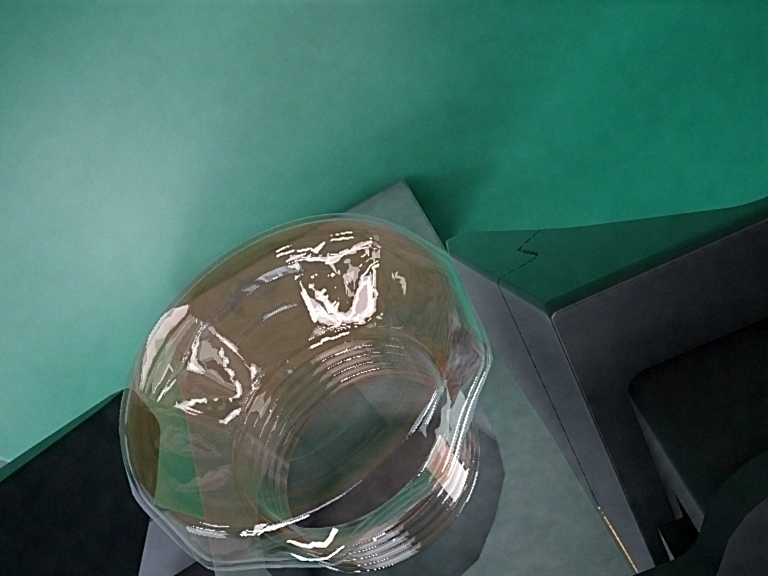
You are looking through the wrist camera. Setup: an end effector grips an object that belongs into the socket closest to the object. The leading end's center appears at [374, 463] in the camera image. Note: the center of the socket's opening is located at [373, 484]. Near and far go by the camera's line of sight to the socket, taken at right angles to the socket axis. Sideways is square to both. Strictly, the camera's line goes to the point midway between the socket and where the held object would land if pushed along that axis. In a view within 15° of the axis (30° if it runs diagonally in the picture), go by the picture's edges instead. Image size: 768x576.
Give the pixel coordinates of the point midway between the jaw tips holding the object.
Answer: [303, 326]
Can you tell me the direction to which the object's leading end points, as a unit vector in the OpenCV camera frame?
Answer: [0.37, 0.59, 0.72]
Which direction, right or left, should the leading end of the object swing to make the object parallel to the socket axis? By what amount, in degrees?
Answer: right, 1°
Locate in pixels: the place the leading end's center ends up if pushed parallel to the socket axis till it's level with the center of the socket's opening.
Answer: [391, 481]
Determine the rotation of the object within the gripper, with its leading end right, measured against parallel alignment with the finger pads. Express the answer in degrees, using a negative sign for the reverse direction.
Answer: 0
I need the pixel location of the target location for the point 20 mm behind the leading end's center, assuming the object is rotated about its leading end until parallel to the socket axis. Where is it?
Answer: [332, 419]
